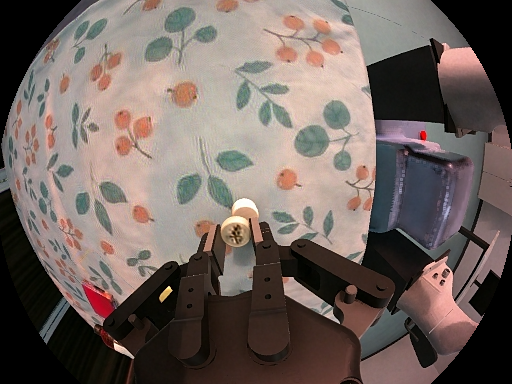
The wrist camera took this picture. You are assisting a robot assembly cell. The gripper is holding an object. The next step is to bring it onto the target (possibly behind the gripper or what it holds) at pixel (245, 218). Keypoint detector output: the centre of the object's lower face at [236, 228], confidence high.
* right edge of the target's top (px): [258, 217]
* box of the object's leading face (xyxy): [221, 215, 251, 241]
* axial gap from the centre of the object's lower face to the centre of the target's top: 16.2 mm
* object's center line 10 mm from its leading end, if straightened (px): [236, 235]
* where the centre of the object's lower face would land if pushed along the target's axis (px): [236, 219]

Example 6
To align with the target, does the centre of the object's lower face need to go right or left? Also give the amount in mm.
right, 7.6 mm

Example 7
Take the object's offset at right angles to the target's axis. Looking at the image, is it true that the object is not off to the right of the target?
Yes

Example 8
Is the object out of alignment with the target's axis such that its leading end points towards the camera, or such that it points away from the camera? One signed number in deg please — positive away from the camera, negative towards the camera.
2

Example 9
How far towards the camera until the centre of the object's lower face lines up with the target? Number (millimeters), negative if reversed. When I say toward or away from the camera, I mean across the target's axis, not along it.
1.3
